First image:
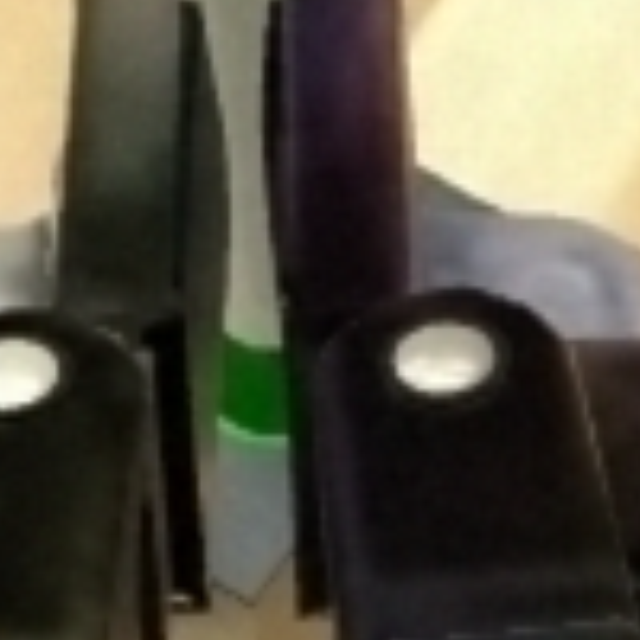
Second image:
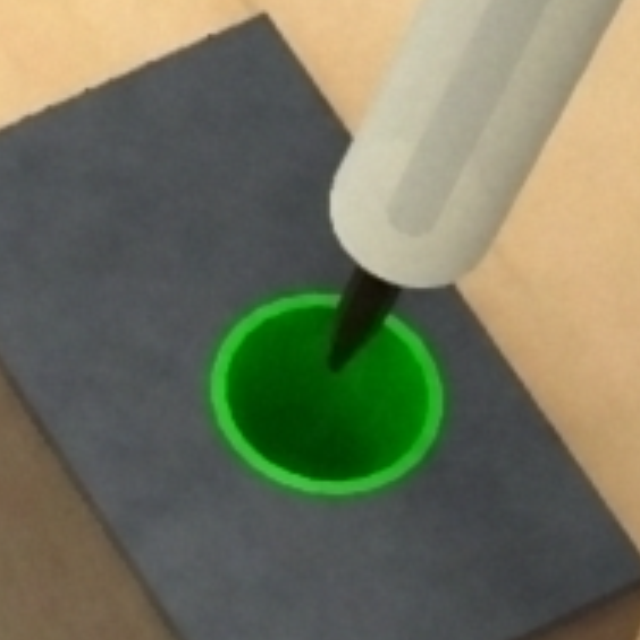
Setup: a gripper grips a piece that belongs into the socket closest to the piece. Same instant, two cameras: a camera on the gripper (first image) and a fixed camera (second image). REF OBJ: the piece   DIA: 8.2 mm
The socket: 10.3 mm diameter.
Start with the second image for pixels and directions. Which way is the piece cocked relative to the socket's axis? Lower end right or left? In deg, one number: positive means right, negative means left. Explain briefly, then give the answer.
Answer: Lower end at (334, 365)
30 mm back along its center line: (483, 70)
If it were straight, that would be at (419, 43)
The difference has a component of 68.6 px right
At about 21.57 px/mm, that's 68.6 / 21.57 = 3.2 mm
Its back end leans asin(3.2 / 30) = 6° that way, so its lower end points left
So: -6

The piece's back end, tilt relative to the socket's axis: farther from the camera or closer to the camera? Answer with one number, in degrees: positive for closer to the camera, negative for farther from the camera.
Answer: +1

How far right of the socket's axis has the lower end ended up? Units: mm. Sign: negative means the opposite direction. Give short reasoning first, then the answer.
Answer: Lower end at (334, 365), socket at (327, 393)
Gap along the axis ≈ 2.3 mm
Pushed straight in, it lands at (328, 387)
Its miss has a component of 0.3 px right
Scale that way ≈ 19.81 px/mm
Offset = 0.3 / 19.81 = 0.0 mm
So: 0.0

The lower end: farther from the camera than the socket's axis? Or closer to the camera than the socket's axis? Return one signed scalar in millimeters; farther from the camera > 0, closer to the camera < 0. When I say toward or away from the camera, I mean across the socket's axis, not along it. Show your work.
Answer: The second image: lower end at (334, 365), socket at (327, 393)
The first image: lower end at (276, 362), socket at (273, 374)
Let g be the gap along the axis, d the offset away from the second image's camera, and s the offset to the right in the second image
s ≈ 0.0 mm
In the second image it looks 1.4 mm out along the axis: 0.51 g + 0.86 d = 1.4
In the first image it looks 0.3 mm across the axis (right is positive): 0.99 d + 0.11 s = 0.3
Solving: g = 2.2 mm, d = 0.3 mm
So: +0.3
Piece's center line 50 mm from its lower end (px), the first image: (249, 117)
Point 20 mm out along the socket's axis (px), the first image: (261, 263)
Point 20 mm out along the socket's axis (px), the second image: (381, 186)
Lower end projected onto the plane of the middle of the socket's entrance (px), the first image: (277, 374)

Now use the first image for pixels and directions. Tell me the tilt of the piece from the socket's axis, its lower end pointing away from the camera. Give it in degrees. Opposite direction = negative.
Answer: +6

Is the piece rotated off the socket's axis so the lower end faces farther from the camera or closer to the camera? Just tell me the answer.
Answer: Farther
